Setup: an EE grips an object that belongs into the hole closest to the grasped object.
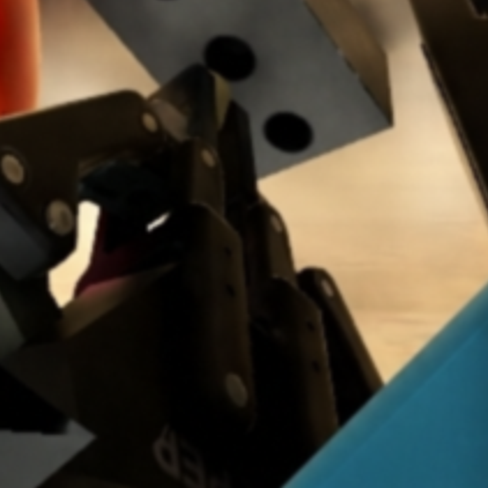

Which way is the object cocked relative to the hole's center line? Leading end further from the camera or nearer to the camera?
nearer
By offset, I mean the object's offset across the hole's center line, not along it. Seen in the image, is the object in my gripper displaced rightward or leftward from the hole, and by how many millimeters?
Leftward, 4.3 mm
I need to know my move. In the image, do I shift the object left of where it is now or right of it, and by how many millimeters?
Right of it, 4.3 mm
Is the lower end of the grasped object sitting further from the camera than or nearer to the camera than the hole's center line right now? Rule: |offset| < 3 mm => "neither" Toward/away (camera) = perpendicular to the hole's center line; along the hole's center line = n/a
further
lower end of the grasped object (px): [208, 85]
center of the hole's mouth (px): [229, 58]
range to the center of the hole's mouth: 22.0 cm
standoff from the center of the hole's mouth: 6.2 mm
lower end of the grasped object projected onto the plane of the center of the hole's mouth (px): [211, 72]
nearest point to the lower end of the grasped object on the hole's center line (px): [227, 72]
